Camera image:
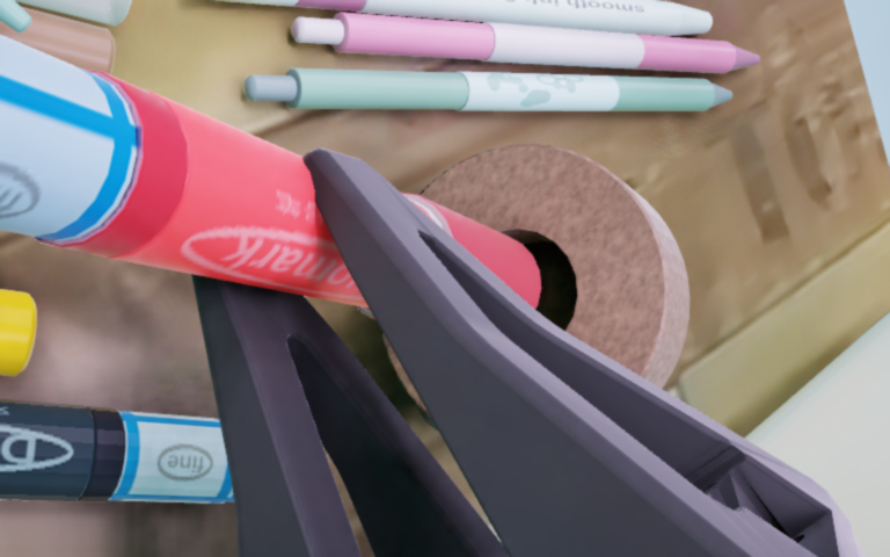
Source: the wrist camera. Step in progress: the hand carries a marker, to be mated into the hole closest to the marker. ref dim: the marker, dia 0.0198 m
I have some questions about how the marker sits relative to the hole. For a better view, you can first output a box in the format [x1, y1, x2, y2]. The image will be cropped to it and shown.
[350, 160, 620, 430]
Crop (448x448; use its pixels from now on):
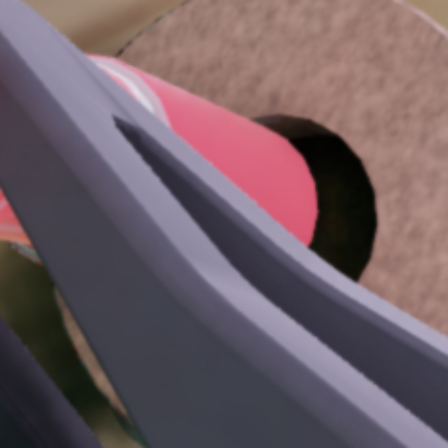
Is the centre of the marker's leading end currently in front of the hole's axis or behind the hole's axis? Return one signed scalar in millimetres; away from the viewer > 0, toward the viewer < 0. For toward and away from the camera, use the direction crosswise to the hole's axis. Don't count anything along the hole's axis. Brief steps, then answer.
Leading end at x=236, y=210, hole at x=272, y=221
Gap along the axis ≈ 2.3 mm
Pushed straight in, it lands at x=243, y=212
Its miss has a component of 30.4 px away from the viewer
Scale that way ≈ 8.14 px/mm
Offset = 30.4 / 8.14 = 3.7 mm
Final answer: 3.7
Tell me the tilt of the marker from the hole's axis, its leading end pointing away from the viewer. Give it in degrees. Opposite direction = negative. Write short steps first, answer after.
Leading end at x=236, y=210
10 mm back along its center line: x=205, y=200
If it were straight, that would be at x=203, y=200
The difference has a component of 1.5 px toward the viewer
At about 8.47 px/mm, that's 1.5 / 8.47 = 0.2 mm
Its back end leans asin(0.2 / 10) = 1° that way, so its leading end points away from the viewer
Final answer: 1
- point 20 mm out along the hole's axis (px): x=207, y=201
